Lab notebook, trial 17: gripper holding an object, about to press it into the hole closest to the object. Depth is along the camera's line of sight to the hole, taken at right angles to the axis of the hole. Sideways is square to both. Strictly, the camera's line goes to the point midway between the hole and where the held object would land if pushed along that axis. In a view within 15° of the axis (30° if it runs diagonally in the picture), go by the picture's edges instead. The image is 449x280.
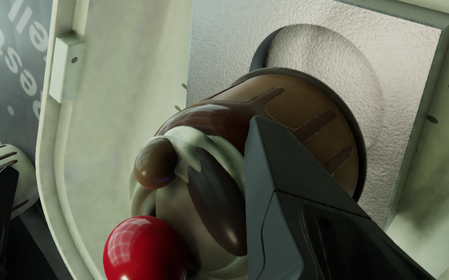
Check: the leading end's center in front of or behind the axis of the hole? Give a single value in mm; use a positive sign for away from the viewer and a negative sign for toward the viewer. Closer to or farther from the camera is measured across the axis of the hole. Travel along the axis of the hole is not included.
-0.7
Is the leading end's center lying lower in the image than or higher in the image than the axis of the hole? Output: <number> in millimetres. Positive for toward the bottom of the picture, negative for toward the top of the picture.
10.1
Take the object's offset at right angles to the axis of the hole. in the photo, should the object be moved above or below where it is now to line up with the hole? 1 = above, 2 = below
1
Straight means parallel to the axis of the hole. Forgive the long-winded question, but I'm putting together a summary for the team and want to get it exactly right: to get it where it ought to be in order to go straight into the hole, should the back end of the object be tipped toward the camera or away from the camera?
Away
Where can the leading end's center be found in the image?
x=285, y=150
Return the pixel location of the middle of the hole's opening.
x=310, y=97
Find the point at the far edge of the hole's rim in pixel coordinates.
x=266, y=133
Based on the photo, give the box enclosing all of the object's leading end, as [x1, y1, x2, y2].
[215, 66, 368, 230]
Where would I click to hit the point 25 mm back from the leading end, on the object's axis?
x=249, y=175
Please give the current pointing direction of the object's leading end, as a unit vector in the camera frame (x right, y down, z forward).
[0.51, -0.21, 0.83]
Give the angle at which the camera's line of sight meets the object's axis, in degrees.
34
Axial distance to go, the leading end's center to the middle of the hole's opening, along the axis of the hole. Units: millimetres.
34.6 mm
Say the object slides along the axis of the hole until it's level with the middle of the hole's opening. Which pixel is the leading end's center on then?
x=326, y=116
